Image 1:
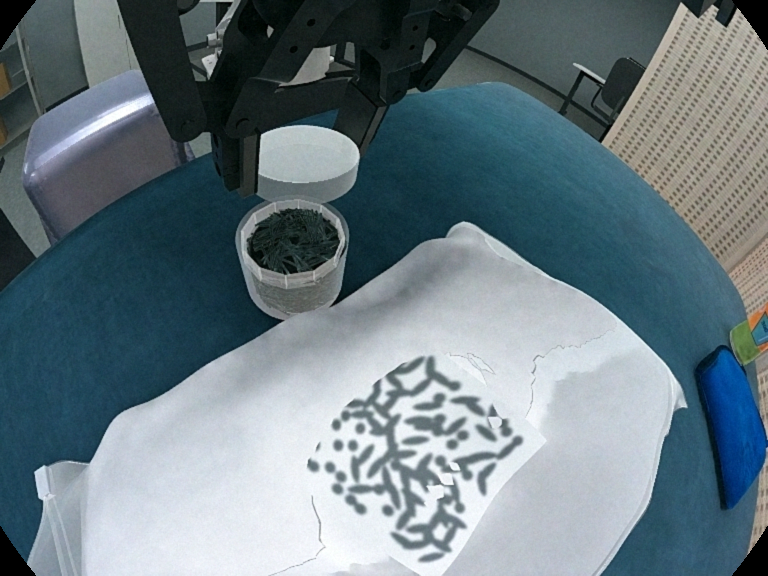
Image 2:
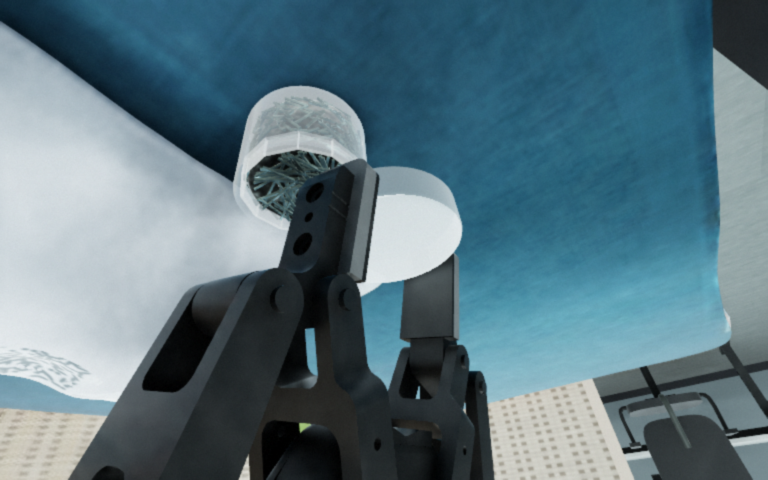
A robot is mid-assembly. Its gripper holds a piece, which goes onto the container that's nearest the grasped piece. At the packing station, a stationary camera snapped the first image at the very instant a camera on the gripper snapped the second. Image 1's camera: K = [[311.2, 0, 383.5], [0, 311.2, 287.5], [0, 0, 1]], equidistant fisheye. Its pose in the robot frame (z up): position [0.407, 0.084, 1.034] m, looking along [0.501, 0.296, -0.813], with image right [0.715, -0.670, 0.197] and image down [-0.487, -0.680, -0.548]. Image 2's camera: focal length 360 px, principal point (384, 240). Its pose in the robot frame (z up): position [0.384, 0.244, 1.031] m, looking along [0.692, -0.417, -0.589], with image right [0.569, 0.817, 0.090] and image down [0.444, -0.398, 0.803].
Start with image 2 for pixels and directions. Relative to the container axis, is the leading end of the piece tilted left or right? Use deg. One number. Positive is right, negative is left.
-1
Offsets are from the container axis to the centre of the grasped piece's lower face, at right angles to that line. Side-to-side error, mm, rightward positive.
30.6 mm
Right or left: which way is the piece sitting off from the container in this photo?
right
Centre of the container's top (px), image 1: (292, 233)
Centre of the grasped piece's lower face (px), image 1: (301, 170)
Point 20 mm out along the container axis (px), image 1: (291, 199)
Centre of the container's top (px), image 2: (304, 195)
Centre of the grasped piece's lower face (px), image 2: (384, 220)
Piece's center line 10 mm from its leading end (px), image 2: (387, 241)
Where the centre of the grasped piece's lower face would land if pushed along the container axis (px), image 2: (381, 195)
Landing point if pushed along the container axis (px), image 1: (301, 190)
